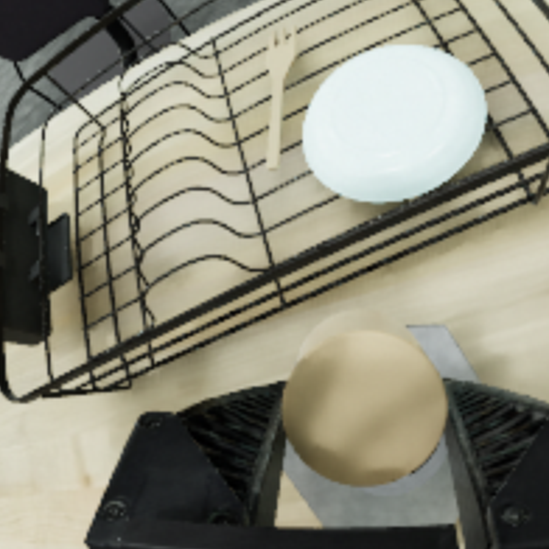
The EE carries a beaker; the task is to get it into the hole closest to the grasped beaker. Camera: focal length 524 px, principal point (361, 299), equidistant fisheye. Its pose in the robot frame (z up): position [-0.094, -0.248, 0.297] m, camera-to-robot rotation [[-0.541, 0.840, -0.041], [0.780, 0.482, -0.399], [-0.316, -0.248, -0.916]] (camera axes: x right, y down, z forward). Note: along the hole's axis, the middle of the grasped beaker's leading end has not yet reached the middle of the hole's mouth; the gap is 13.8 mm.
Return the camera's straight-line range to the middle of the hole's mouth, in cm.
25.6 cm
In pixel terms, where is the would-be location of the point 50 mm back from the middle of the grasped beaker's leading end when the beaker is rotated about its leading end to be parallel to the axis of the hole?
(363, 387)
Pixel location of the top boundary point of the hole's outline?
(388, 373)
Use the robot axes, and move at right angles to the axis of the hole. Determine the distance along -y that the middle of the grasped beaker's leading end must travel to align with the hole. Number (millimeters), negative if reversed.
-26.5
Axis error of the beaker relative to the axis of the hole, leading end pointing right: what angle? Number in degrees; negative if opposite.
-1
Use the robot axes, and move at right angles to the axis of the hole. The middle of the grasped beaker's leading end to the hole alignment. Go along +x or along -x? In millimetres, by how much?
+x, 20.2 mm
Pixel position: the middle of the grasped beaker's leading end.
(360, 372)
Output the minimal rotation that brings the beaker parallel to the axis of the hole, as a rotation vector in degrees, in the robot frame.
[5, -6, 3]
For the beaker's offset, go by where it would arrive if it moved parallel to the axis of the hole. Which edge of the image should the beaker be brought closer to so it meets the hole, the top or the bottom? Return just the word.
bottom
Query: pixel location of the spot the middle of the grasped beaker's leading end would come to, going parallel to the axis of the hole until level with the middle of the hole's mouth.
(360, 369)
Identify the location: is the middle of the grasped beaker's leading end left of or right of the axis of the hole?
Left
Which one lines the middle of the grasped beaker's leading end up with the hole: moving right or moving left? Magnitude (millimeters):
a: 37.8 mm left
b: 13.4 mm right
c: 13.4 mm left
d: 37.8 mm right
b
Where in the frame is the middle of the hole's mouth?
(387, 436)
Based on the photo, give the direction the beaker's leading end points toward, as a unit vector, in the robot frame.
[-0.12, -0.47, -0.87]
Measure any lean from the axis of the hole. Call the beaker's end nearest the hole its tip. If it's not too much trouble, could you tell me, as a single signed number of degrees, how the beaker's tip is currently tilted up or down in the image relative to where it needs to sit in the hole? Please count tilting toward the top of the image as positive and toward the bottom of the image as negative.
+8°
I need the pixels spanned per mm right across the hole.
2.1
